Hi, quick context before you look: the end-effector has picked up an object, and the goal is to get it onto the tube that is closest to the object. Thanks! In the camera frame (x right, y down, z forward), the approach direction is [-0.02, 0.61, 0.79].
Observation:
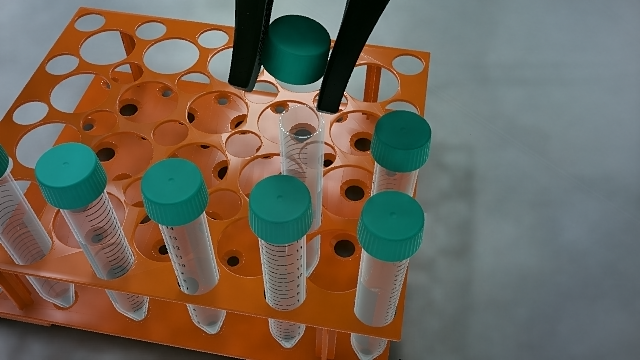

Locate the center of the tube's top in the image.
(301, 121)

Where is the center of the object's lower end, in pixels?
(293, 61)

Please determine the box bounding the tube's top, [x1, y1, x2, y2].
[278, 104, 325, 138]

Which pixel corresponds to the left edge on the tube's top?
(278, 121)

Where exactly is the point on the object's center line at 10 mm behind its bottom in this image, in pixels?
(299, 37)

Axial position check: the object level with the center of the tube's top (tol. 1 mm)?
No

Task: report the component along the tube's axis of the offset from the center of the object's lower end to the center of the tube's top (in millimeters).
26.9

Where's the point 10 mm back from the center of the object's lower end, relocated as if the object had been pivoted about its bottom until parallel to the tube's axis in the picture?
(293, 36)

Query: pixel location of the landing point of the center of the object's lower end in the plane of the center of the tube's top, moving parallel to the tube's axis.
(294, 120)

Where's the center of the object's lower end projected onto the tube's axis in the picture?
(301, 63)

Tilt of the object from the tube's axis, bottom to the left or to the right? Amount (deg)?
11° left

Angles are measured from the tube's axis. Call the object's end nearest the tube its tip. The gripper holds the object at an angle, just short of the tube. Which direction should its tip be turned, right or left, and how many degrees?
Right, 11 degrees

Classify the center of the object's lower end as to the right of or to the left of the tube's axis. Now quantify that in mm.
2.5 mm left

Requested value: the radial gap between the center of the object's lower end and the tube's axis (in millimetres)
2.5
